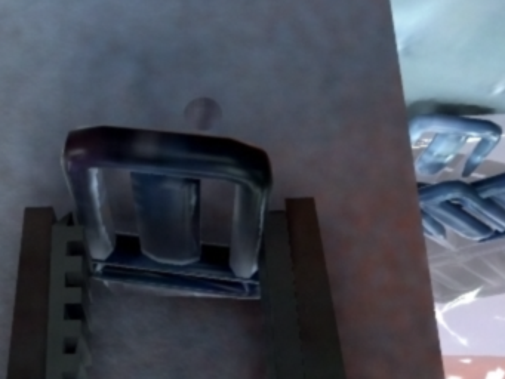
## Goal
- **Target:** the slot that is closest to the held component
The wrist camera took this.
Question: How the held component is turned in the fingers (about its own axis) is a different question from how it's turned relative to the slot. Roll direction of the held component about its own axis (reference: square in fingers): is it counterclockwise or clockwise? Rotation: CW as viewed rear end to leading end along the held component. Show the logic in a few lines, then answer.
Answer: Across its leading end, its midline runs from [84, 268] to [265, 291]
Square in the fingers, that would run from [83, 282] to [265, 277]
So it's rolled about 9° clockwise
Answer: clockwise
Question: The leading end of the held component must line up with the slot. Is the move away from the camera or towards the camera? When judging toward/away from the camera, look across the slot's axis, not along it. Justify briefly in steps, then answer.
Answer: Leading end at [173, 280], slot at [205, 276]
Gap along the axis ≈ 3.5 mm
Pushed straight in, it lands at [174, 287]
Its miss has a component of 12.7 px towards the camera
Scale that way ≈ 6.27 px/mm
Offset = 12.7 / 6.27 = 2.0 mm
Answer: away
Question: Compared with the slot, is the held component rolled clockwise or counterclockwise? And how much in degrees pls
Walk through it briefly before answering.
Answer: Across its leading end, its midline runs from [84, 268] to [265, 291]
Matched to the slot, that would run from [83, 279] to [265, 280]
So it's rolled about 7° clockwise
Answer: clockwise, 7°
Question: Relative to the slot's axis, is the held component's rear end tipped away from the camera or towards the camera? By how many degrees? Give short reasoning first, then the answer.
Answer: Leading end at [173, 280]
30 mm back along its center line: [168, 195]
If it were straight, that would be at [171, 198]
The difference has a component of 2.5 px away from the camera
At about 7.62 px/mm, that's 2.5 / 7.62 = 0.3 mm
Its rear end leans asin(0.3 / 30) = 1° that way, so its leading end points towards the camera
Answer: away, 1°
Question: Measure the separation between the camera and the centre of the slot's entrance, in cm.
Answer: 13.8 cm
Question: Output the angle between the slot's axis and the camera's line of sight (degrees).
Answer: 19°
